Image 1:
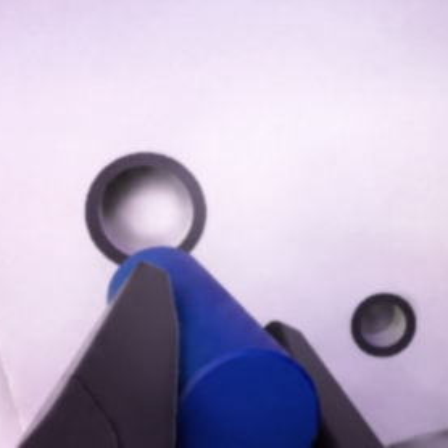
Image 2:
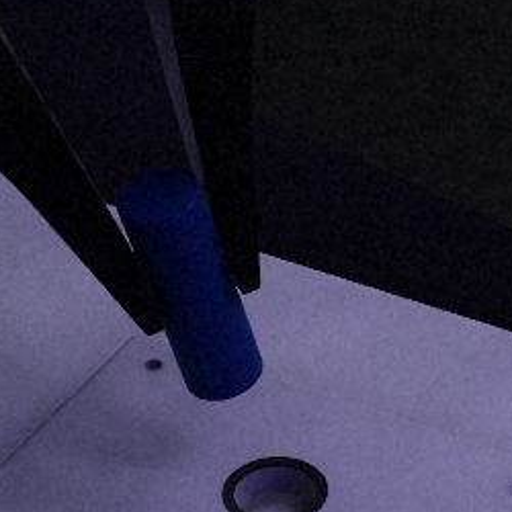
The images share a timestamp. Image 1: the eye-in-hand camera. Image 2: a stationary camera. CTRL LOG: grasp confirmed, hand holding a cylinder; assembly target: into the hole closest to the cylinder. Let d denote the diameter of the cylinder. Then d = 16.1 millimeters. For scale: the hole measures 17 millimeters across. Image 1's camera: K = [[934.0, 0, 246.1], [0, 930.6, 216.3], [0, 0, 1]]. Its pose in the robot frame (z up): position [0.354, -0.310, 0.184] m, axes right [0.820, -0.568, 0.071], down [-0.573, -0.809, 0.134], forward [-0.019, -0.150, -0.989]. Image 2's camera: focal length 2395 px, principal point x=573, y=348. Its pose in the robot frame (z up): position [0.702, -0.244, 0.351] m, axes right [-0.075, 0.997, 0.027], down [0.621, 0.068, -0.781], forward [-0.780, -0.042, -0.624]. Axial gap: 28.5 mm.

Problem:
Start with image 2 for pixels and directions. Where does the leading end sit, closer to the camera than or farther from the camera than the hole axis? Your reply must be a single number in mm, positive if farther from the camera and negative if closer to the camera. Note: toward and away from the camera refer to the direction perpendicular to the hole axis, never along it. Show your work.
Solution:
Leading end at x=224, y=373, hole at x=275, y=491
Gap along the axis ≈ 28.5 mm
Pushed straight in, it lands at x=233, y=478
Its miss has a component of 16.0 px farther from the camera
Scale that way ≈ 3.19 px/mm
Offset = 16.0 / 3.19 = 5.0 mm
Answer: 5.0
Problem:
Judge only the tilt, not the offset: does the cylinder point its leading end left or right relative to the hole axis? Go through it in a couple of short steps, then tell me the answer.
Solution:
Leading end at x=224, y=373
30 mm back along its center line: x=184, y=267
If it were straight, that would be at x=214, y=253
The difference has a component of 30.8 px left
At about 5.23 px/mm, that's 30.8 / 5.23 = 5.9 mm
Its back end leans asin(5.9 / 30) = 11° that way, so its leading end points right
Answer: right
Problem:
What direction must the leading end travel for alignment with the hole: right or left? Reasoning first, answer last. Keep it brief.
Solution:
Leading end at x=224, y=373, hole at x=275, y=491
Gap along the axis ≈ 28.5 mm
Pushed straight in, it lands at x=233, y=478
Its miss has a component of 40.8 px left
Scale that way ≈ 4.84 px/mm
Offset = 40.8 / 4.84 = 8.4 mm
Answer: right
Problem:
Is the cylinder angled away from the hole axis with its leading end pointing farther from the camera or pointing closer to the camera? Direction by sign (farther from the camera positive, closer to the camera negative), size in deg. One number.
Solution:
6
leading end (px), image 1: x=159, y=296
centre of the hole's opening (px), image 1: x=145, y=212
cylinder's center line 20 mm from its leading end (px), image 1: x=187, y=337
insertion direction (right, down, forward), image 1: [-0.07, -0.13, 0.99]
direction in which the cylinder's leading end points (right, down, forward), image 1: [-0.28, -0.19, 0.94]
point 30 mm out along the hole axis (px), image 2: x=267, y=379
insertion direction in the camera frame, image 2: [-0.03, 0.78, 0.62]
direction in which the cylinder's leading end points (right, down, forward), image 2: [0.15, 0.69, 0.71]
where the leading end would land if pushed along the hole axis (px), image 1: x=162, y=262
